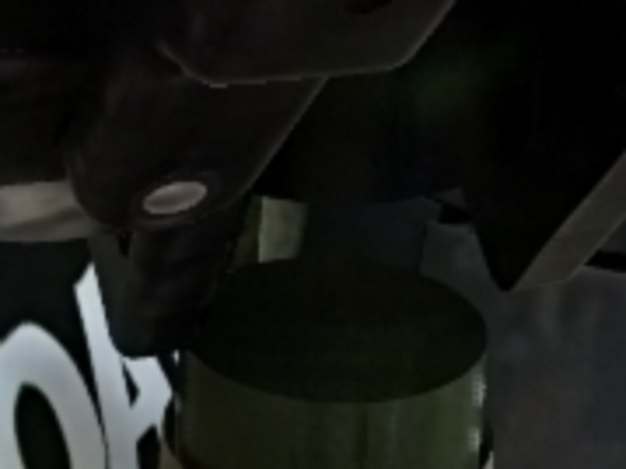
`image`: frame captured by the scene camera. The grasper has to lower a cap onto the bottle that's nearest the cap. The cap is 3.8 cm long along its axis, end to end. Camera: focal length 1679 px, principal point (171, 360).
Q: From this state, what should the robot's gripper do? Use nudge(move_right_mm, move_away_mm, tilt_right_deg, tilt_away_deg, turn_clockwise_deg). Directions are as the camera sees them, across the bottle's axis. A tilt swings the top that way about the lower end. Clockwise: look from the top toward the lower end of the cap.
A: nudge(-0.2, 0.2, 3, 4, 0)
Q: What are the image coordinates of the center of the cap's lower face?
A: (347, 117)
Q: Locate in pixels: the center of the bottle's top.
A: (332, 324)
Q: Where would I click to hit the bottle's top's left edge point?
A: (178, 315)
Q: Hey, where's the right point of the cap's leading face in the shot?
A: (536, 115)
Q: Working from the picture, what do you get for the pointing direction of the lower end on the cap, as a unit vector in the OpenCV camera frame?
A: [0.06, 0.83, 0.55]
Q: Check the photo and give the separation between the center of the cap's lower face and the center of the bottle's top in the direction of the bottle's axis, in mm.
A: 20 mm
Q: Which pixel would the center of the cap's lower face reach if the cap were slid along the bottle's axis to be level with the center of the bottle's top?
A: (335, 325)
